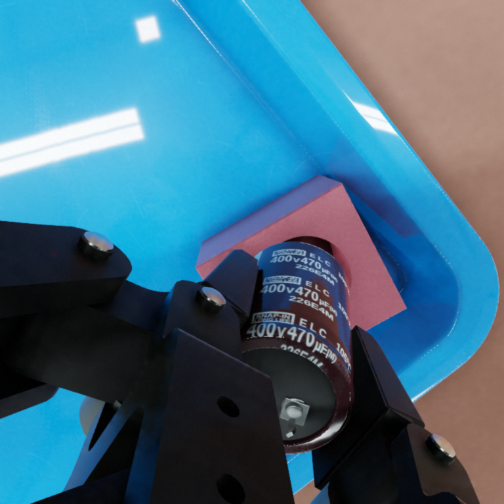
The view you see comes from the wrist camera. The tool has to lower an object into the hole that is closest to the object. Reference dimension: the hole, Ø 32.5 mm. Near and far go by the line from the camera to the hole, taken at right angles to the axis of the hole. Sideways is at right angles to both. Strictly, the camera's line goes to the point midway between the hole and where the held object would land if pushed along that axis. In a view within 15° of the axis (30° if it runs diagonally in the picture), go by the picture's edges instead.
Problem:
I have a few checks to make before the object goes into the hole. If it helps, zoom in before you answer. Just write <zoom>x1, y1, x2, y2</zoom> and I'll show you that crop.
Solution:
<zoom>150, 170, 450, 470</zoom>
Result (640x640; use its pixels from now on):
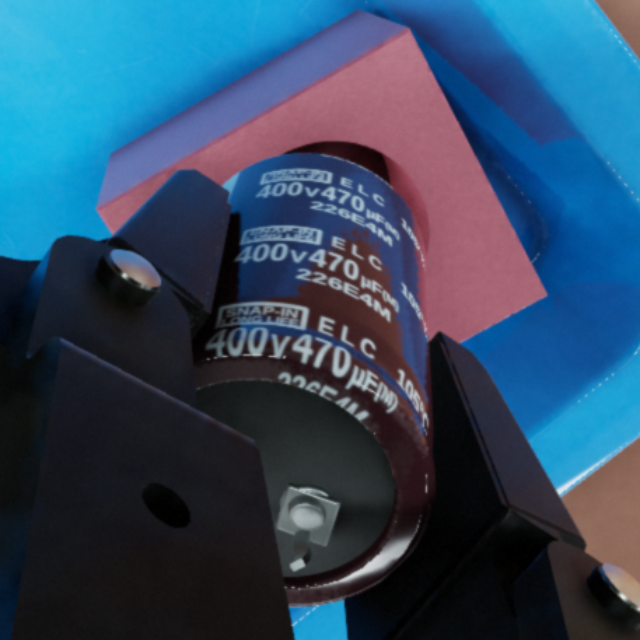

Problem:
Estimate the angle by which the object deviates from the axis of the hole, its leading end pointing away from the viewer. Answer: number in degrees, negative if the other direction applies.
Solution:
-3

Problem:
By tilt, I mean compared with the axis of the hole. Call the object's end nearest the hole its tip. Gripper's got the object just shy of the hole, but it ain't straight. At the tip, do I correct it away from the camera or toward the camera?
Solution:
Away

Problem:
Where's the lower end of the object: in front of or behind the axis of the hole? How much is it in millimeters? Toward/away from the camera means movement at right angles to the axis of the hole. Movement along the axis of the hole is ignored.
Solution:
6.6 mm in front

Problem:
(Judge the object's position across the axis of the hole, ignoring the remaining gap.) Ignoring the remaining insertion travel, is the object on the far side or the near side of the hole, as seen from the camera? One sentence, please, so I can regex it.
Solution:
It is on the near side.

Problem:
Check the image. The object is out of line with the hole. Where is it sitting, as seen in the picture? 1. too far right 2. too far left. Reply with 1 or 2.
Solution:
2
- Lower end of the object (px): (308, 255)
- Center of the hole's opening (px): (329, 240)
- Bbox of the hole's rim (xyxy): [228, 141, 429, 333]
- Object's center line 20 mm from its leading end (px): (293, 334)
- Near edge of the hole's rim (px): (286, 152)
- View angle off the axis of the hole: 20°
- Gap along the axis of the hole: 19.5 mm
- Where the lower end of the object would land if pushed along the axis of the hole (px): (290, 215)
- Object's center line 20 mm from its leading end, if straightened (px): (333, 310)
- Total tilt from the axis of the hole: 16°
